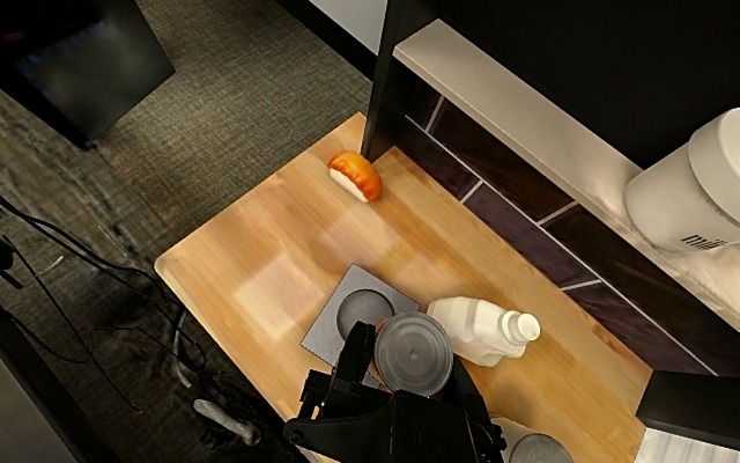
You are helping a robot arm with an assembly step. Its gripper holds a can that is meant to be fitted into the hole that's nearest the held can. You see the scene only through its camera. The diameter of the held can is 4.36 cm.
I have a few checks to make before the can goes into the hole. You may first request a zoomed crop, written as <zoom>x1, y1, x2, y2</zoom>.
<zoom>280, 240, 480, 440</zoom>
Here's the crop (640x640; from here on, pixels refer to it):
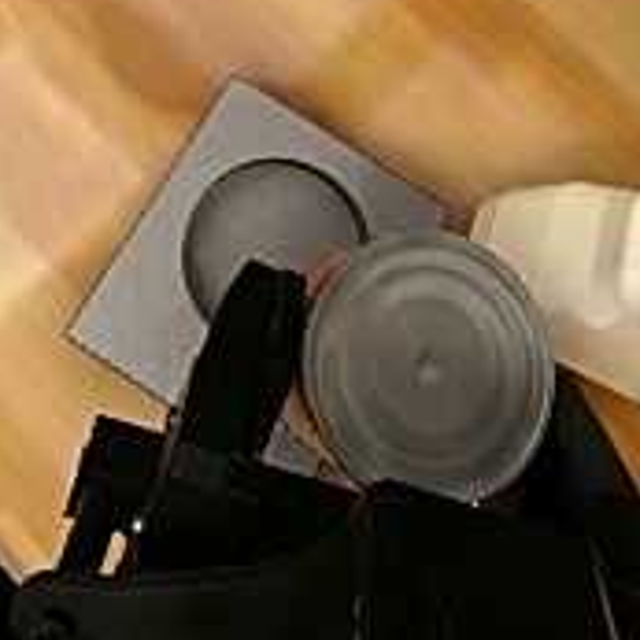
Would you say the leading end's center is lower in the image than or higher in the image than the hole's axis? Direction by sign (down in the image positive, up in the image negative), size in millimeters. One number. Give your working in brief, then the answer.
Leading end at (354, 354), hole at (277, 253)
Gap along the axis ≈ 12.2 mm
Pushed straight in, it lands at (343, 352)
Its miss has a component of 98.7 px down in the image
Scale that way ≈ 4.36 px/mm
Offset = 98.7 / 4.36 = 22.6 mm
Answer: 22.6
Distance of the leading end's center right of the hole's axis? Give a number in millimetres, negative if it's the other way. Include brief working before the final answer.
Leading end at (354, 354), hole at (277, 253)
Gap along the axis ≈ 12.2 mm
Pushed straight in, it lands at (343, 352)
Its miss has a component of 65.1 px right
Scale that way ≈ 4.05 px/mm
Offset = 65.1 / 4.05 = 16.1 mm
Answer: 16.1
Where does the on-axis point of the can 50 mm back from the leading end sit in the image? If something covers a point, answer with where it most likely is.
(414, 361)
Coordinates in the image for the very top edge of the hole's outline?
(278, 157)
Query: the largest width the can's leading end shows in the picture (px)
207 px
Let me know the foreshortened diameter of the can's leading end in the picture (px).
186 px
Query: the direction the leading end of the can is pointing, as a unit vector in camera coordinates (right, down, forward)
[-0.15, 0.36, 0.92]
